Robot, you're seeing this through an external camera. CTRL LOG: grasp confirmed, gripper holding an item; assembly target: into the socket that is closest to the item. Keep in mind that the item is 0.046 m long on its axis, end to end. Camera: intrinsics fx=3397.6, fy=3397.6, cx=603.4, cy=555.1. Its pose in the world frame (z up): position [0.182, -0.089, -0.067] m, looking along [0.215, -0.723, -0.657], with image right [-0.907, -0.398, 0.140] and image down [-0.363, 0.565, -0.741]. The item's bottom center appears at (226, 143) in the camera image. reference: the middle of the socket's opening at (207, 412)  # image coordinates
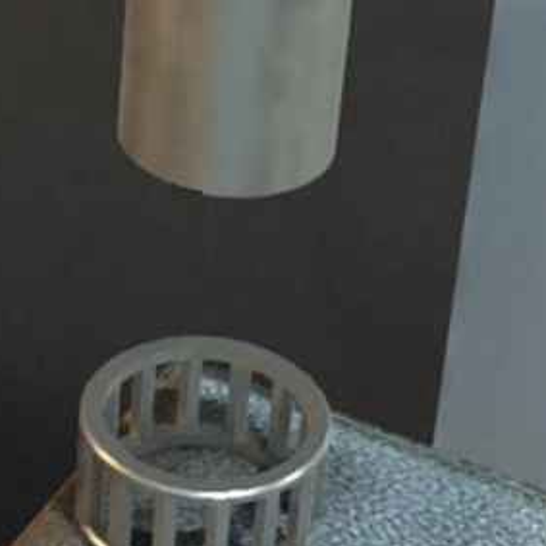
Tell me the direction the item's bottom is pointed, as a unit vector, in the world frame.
[-0.03, 0.07, -1.00]
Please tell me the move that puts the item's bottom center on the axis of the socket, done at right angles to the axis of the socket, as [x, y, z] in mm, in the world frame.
[0.7, -2.1, 0.0]
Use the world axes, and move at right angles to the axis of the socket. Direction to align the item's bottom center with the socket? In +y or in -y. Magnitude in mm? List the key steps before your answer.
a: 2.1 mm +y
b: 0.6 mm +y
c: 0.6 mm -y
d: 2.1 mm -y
Move right ≈ 0.3 mm, along [-0.90, -0.43, 0.00]
Move away from the camera ≈ 2.2 mm, along [0.43, -0.90, 0.00]
y: 0.3 × -0.43 + 2.2 × -0.9 = -2.1 mm
Answer: d
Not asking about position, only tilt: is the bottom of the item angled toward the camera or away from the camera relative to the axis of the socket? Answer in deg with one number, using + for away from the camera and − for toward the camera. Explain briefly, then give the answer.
If it were straight, the item would be seen about 55° from end-on
It's seen about 59° from end-on
Its top leans 59 - 55 = 4° away from the camera, so its bottom points toward the camera
Answer: -4
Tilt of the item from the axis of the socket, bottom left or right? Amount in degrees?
0 degrees
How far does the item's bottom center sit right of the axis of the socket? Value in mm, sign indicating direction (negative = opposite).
-0.3
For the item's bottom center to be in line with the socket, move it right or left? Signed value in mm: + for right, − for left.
+0.3
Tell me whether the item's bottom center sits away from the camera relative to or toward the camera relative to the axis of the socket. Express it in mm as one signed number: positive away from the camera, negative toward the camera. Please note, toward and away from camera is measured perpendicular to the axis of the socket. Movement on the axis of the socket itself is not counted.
-2.2
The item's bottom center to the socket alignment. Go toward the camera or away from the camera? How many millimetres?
Away, 2.2 mm
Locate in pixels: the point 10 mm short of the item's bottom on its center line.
(235, 47)
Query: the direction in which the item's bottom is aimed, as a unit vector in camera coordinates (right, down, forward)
[-0.14, 0.79, 0.60]
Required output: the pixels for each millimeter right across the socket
10.2
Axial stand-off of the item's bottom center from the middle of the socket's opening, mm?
33.8 mm
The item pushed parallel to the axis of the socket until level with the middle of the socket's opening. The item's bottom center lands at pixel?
(203, 426)
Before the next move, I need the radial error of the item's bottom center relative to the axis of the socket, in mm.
2.2 mm
